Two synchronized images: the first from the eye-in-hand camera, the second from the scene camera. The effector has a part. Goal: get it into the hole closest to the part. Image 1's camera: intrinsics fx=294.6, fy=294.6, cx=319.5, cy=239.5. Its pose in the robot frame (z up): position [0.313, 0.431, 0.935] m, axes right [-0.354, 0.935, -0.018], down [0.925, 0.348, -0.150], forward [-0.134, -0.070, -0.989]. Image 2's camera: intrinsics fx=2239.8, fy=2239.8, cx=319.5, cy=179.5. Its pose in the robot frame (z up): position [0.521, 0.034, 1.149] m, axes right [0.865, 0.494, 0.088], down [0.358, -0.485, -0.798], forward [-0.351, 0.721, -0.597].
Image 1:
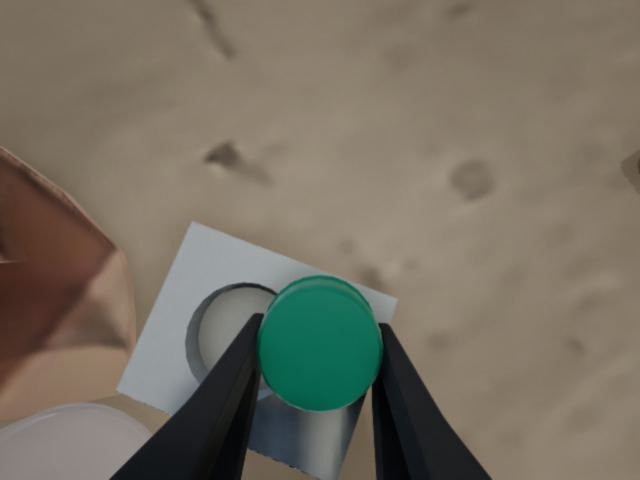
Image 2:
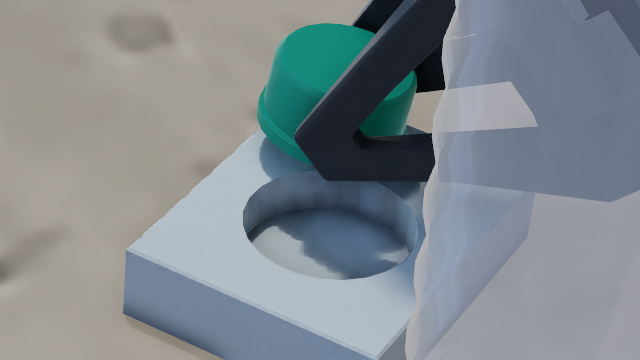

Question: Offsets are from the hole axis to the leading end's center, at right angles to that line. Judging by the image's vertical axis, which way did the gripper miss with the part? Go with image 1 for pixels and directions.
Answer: Up
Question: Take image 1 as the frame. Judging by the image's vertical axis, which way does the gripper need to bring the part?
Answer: Down
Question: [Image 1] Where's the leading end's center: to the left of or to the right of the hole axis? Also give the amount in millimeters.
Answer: right, 27.8 mm
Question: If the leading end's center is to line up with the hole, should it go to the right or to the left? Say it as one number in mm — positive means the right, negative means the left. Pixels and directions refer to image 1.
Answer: -27.8
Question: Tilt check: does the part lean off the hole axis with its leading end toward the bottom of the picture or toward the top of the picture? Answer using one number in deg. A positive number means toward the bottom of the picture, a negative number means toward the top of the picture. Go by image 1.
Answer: -7
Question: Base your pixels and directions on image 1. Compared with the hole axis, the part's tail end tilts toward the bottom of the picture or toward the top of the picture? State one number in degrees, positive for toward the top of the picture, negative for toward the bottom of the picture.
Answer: -7
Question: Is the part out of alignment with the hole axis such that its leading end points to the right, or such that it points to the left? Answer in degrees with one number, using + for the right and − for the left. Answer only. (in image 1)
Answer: -1
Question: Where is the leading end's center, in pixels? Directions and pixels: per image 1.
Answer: (319, 330)
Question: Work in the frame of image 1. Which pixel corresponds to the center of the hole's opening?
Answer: (242, 341)
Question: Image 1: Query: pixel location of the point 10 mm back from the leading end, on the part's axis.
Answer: (319, 340)
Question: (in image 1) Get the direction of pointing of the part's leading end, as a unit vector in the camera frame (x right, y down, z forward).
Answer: [0.00, 0.02, 1.00]
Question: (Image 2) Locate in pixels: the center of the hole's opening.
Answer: (330, 223)
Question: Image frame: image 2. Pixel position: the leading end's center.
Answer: (330, 124)
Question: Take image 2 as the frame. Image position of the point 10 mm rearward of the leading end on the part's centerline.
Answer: (339, 91)
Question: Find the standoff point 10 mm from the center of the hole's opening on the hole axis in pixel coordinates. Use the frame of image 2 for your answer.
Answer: (334, 189)
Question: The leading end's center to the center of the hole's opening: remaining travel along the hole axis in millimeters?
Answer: 8.4 mm
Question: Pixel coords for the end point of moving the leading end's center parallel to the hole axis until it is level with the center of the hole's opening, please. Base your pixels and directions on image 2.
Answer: (327, 152)
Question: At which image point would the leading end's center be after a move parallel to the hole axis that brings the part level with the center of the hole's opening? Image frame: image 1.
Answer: (320, 326)
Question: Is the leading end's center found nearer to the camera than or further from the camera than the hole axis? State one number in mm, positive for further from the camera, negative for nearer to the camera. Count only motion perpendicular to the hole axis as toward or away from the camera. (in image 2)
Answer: 28.1
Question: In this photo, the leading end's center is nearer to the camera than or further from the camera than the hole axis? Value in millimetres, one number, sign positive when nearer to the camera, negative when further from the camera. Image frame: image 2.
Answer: -28.1
